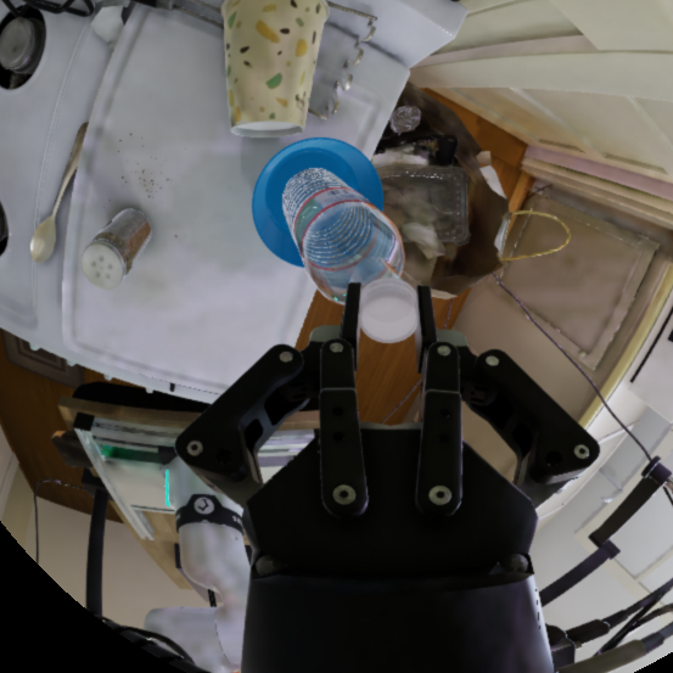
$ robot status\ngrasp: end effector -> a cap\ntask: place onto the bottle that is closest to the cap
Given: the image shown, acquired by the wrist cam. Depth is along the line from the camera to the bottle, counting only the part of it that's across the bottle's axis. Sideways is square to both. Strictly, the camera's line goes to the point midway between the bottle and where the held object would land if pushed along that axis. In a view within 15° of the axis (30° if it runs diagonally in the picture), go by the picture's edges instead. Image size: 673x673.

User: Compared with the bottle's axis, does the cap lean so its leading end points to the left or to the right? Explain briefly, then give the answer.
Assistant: Leading end at (388, 302)
10 mm back along its center line: (388, 315)
If it were straight, that would be at (396, 313)
The difference has a component of 6.9 px to the left
At about 2.2 px/mm, that's 6.9 / 2.2 = 3.1 mm
Its back end leans asin(3.1 / 10) = 18° that way, so its leading end points to the right
Final answer: right
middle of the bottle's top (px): (381, 292)
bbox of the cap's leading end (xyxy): [358, 277, 417, 326]
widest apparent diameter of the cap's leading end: 60 px
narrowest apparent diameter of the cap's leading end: 49 px
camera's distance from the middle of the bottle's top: 17.8 cm
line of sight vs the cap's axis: 34°
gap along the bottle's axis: 9.1 mm
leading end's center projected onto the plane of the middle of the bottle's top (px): (381, 293)
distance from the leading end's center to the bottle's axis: 0.7 mm
